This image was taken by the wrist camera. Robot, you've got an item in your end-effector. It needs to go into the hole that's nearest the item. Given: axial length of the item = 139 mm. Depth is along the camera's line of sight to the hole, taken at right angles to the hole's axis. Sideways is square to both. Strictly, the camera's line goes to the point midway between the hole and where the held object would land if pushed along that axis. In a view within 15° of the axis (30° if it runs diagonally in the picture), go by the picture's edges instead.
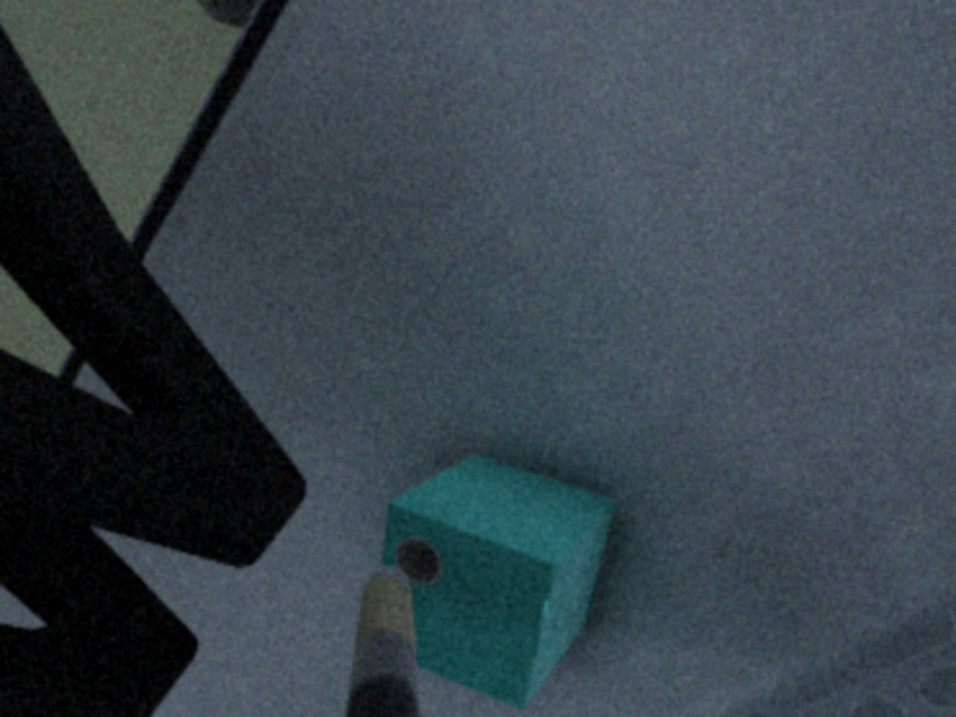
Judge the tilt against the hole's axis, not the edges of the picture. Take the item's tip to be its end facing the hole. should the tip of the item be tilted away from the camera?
no
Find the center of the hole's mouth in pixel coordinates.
(417, 561)
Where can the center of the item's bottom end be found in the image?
(386, 583)
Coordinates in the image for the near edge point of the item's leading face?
(401, 569)
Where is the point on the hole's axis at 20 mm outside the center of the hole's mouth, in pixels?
(367, 598)
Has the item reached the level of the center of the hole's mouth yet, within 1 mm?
No
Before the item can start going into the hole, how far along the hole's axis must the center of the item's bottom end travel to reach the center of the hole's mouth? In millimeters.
12.0 mm
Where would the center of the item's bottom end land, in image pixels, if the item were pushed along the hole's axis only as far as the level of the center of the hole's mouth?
(415, 562)
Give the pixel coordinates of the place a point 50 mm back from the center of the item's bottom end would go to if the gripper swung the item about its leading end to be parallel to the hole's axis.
(212, 711)
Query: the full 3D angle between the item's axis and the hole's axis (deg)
34°
